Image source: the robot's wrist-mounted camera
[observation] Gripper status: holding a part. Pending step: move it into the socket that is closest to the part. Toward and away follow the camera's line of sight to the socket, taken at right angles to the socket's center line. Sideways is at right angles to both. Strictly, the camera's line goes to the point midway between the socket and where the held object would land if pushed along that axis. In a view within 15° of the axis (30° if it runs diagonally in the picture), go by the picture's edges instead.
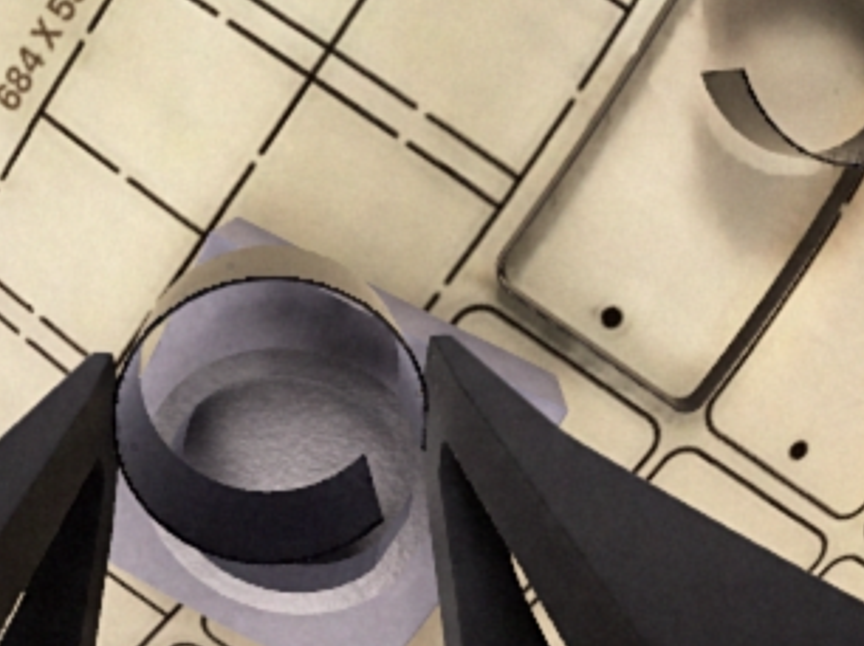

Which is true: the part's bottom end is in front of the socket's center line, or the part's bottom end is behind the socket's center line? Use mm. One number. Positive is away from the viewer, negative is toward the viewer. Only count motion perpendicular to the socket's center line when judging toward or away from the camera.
-25
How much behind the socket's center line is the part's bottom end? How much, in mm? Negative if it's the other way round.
-25
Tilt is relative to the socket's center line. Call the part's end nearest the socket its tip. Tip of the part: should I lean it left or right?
Right.
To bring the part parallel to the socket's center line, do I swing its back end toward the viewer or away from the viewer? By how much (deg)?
5.6° away
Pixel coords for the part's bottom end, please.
(269, 376)
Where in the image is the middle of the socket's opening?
(285, 491)
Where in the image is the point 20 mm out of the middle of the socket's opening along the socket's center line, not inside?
(261, 542)
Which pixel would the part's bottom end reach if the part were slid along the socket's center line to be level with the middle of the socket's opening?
(285, 352)
